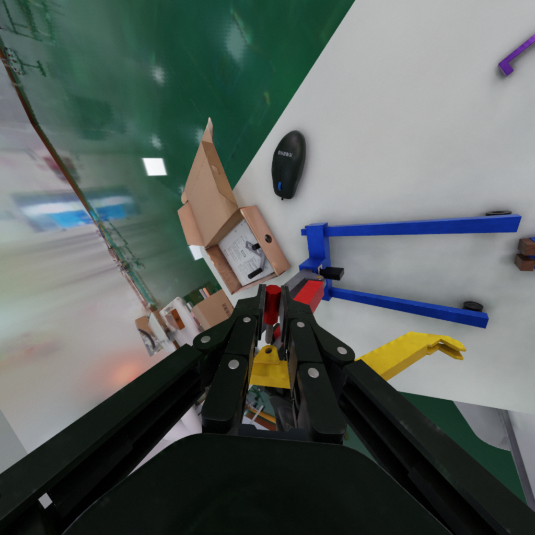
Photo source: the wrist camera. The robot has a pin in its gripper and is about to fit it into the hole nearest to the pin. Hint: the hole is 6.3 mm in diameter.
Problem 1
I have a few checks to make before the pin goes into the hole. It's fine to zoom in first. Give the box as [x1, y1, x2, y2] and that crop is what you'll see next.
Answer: [210, 300, 310, 400]
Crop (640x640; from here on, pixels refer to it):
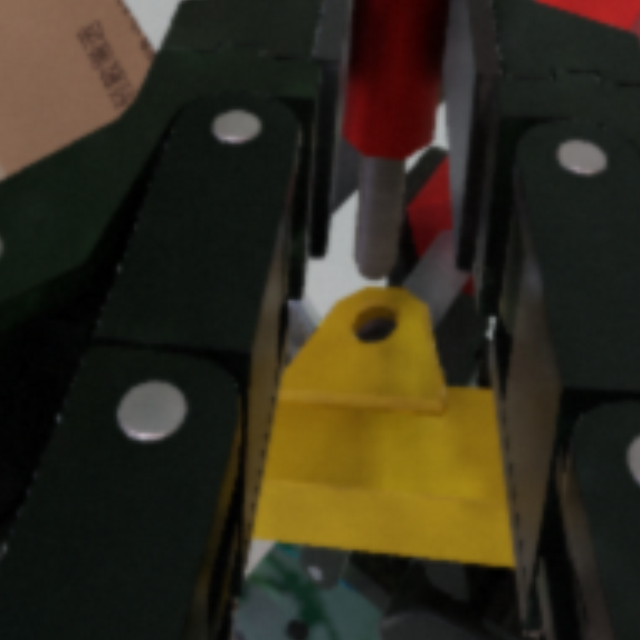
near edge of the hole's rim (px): (378, 338)
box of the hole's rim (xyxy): [351, 303, 396, 339]
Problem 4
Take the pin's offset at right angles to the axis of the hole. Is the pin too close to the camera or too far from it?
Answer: Too close
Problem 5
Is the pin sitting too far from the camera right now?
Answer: No
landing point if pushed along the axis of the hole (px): (388, 330)
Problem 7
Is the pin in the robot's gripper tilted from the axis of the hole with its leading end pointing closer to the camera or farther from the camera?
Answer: farther
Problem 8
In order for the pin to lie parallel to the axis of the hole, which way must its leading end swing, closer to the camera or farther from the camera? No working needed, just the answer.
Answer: closer
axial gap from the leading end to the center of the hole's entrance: 12 mm
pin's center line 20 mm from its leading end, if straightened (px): (346, 151)
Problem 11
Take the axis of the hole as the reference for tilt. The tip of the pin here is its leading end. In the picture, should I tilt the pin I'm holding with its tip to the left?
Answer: No
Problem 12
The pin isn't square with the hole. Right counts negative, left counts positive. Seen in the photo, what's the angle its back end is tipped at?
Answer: -13°
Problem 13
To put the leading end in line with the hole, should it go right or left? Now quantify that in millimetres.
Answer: 2 mm left
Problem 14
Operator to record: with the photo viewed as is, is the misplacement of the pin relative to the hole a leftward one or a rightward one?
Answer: Rightward
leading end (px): (373, 268)
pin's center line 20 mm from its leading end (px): (383, 160)
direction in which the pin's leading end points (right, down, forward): [-0.06, 0.89, 0.44]
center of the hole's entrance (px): (374, 321)
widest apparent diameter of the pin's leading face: 39 px
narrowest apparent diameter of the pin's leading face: 32 px
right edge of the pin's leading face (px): (392, 265)
